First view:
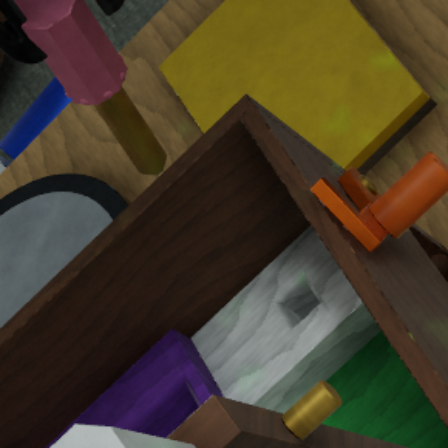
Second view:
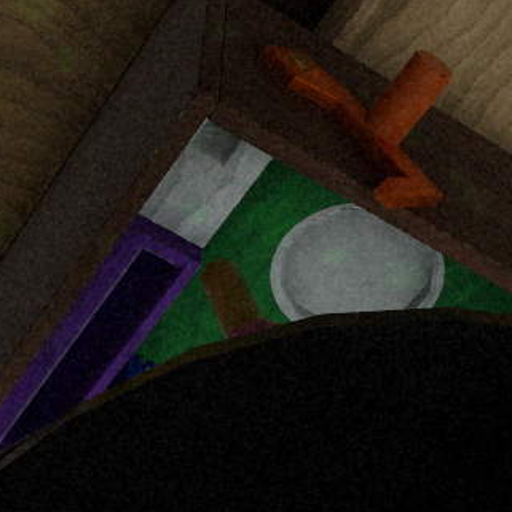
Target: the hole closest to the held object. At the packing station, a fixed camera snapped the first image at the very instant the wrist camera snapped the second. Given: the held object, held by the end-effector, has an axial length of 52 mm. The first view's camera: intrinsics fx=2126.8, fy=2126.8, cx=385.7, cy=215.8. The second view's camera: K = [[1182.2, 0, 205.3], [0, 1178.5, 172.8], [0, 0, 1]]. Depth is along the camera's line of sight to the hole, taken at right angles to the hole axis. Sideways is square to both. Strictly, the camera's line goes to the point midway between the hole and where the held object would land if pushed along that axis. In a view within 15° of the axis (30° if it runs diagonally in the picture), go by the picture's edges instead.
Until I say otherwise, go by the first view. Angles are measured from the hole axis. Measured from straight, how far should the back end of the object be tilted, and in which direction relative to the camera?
10°, away from the camera
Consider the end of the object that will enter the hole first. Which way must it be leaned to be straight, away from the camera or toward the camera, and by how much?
Toward the camera, 10°
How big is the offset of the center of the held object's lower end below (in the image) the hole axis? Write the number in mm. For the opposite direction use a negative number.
-5.8
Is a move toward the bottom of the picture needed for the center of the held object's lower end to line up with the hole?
Yes
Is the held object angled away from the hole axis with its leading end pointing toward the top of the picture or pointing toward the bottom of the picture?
Down
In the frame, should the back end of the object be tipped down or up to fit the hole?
down
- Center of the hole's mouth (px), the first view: [297, 301]
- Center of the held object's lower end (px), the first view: [156, 168]
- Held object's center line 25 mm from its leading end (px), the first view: [105, 92]
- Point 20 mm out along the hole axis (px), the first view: [240, 262]
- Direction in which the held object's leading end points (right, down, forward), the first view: [0.27, 0.51, 0.81]
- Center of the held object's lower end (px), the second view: [216, 269]
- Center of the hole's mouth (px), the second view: [215, 140]
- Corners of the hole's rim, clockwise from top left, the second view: [208, 115], [243, 135], [221, 164], [187, 145]
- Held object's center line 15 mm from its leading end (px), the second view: [236, 310]
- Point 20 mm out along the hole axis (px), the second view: [211, 191]
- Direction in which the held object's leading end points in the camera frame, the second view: [-0.19, -0.34, 0.92]
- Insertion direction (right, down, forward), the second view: [0.04, -0.51, 0.86]
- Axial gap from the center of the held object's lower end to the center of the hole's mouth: 52.7 mm
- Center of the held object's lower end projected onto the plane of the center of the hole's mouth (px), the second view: [225, 116]
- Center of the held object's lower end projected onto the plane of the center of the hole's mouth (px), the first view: [315, 278]
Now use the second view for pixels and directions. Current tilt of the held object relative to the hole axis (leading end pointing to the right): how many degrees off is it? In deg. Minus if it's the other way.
-13
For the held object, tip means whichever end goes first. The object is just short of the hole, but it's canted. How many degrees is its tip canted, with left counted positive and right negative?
+13°
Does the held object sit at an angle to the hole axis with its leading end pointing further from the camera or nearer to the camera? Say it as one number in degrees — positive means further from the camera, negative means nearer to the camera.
+11
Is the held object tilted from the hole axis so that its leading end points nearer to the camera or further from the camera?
Further
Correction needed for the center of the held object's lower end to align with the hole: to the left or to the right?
Left
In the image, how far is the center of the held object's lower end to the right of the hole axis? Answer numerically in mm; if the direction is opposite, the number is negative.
+1.7
